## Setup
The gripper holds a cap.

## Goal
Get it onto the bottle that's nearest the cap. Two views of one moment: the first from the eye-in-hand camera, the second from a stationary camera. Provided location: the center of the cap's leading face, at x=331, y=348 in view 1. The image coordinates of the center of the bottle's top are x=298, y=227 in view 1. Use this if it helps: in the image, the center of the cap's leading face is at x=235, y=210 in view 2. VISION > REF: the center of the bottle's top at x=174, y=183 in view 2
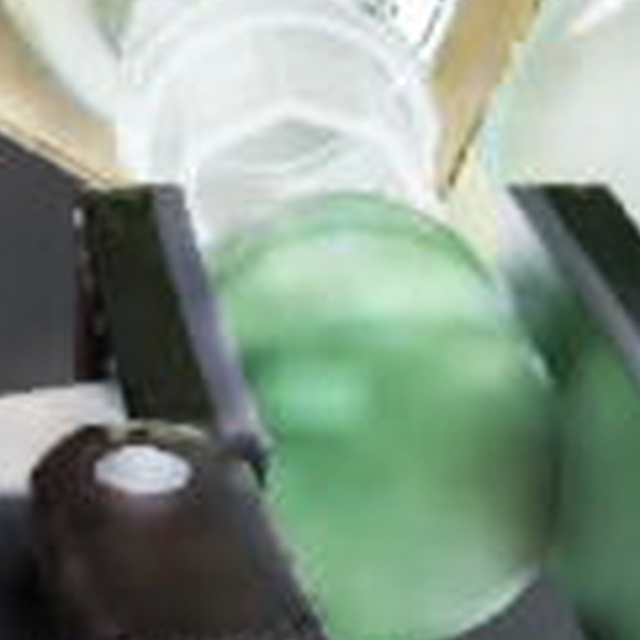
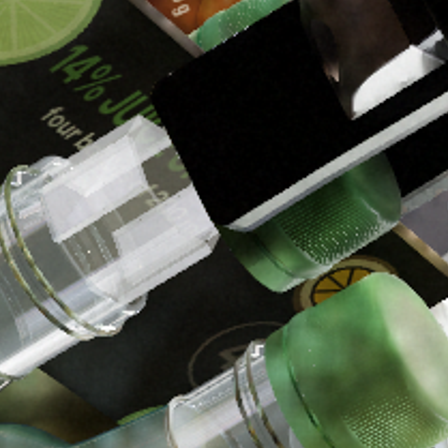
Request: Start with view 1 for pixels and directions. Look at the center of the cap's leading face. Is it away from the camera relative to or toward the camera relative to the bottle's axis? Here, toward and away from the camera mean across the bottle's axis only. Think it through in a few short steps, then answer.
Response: View 1: leading end at x=331, y=348, bottle at x=298, y=227
View 2: leading end at x=235, y=210, bottle at x=174, y=183
Let g be the gap along the axis, d the offset away from view 1's camera, and s the offset to the right in view 1
s ≈ 0.3 mm
In view 1 it looks 8.8 mm out along the axis: 0.45 g + 0.89 d = 8.8
In view 2 it looks 4.9 mm out along the axis: 0.94 g - 0.03 d + 0.35 s = 4.9
Solving: g = 5.3 mm, d = 7.2 mm
Final answer: Away

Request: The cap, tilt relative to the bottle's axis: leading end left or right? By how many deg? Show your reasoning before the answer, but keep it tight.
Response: Leading end at x=331, y=348
10 mm back along its center line: x=358, y=419
If it were straight, that would be at x=349, y=421
The difference has a component of 9.9 px right
At about 14.93 px/mm, that's 9.9 / 14.93 = 0.7 mm
Its tail end leans asin(0.7 / 10) = 4° that way, so its leading end points left
Final answer: Left, 4°

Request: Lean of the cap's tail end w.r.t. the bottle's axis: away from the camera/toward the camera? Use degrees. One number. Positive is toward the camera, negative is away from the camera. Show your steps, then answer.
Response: If it were straight, the cap would be seen about 30° from end-on
It's seen about 30° from end-on
Its tail end leans 30 - 30 = 0°
Final answer: 0
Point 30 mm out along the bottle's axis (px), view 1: x=351, y=447
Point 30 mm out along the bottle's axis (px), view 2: x=360, y=70
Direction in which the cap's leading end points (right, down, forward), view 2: [-0.83, 0.50, 0.27]
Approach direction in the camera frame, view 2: [-0.81, 0.49, 0.33]
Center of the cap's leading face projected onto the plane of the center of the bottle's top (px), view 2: x=202, y=230
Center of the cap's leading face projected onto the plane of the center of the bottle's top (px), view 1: x=322, y=312
